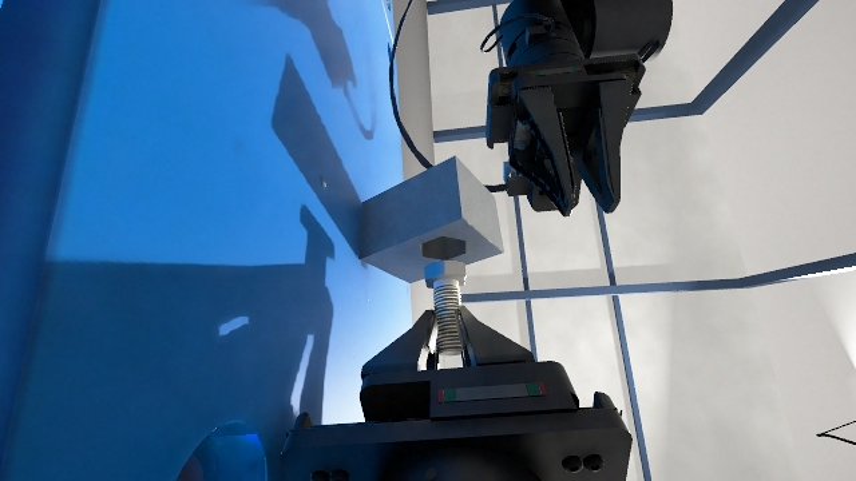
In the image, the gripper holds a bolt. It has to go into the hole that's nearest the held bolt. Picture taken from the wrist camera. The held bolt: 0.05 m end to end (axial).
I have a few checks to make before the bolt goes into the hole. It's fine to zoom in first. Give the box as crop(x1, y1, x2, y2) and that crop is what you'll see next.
crop(360, 200, 550, 390)
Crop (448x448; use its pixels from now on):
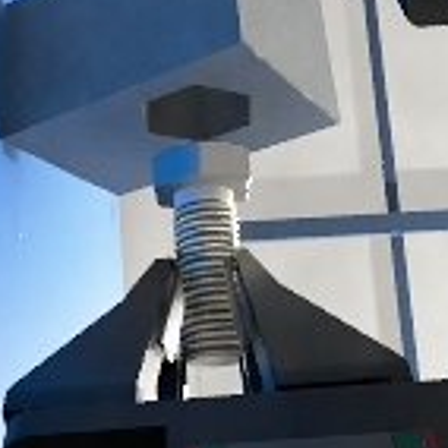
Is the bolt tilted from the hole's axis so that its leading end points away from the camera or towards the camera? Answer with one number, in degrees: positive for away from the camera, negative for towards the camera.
-1
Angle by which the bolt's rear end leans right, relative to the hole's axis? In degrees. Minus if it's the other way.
0
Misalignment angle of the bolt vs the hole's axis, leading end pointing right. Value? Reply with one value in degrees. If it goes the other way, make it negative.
0
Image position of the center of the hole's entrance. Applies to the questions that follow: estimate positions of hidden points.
[197, 114]
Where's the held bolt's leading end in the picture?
[200, 157]
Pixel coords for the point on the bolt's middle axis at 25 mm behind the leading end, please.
[207, 253]
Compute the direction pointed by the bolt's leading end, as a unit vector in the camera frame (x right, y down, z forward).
[-0.04, -0.88, 0.47]
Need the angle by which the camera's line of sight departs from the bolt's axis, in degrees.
66
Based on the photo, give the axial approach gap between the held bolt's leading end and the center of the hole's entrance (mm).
11
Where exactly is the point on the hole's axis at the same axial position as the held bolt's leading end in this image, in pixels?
[200, 153]
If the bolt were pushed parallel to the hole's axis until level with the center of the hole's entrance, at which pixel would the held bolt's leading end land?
[197, 119]
